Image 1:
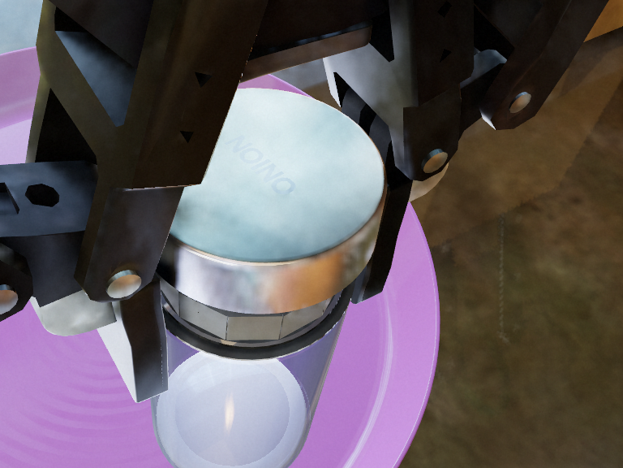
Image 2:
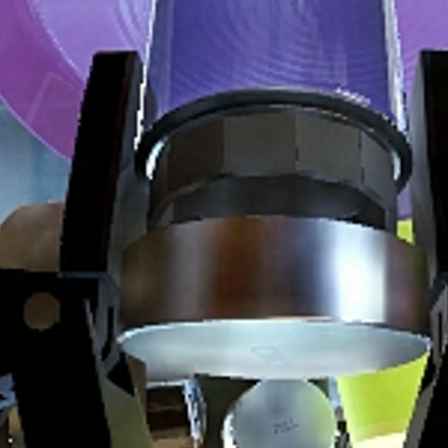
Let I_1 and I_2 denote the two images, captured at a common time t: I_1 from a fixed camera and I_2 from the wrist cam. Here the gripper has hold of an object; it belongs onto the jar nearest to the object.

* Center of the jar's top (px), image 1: (252, 231)
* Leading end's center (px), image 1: (258, 217)
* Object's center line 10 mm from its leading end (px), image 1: (260, 177)
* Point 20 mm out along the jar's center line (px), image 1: (259, 163)
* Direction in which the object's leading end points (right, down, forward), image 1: [-0.09, 0.66, 0.74]
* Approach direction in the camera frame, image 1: [-0.12, 0.57, 0.81]
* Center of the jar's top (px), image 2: (274, 233)
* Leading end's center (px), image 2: (274, 269)
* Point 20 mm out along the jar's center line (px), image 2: (276, 362)
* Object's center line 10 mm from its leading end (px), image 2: (274, 337)
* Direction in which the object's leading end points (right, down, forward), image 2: [-0.03, -0.89, 0.46]
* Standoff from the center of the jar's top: 0.65 cm
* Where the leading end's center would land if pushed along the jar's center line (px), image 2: (274, 228)
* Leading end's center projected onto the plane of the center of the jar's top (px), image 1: (255, 237)
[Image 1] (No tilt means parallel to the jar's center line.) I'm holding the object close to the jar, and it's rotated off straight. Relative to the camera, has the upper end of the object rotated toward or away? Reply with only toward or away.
away
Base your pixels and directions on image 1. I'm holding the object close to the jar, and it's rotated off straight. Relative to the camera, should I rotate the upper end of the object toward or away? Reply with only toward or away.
toward
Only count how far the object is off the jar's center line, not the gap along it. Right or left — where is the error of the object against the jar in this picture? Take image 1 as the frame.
Right
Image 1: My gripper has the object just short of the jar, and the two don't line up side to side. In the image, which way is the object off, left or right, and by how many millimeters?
Right, 0.8 mm
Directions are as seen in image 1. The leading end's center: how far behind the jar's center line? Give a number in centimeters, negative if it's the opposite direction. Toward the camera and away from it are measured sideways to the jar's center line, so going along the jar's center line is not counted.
-0.14
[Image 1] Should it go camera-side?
No.
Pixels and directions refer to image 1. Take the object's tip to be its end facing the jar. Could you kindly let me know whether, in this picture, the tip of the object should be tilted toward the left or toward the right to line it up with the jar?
The tip should be tilted toward the left.
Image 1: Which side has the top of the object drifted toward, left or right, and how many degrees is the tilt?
Left, 2°
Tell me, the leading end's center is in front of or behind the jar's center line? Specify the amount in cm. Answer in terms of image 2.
0.16 cm in front
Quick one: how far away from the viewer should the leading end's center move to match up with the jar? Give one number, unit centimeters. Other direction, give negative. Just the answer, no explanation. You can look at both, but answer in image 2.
+0.16
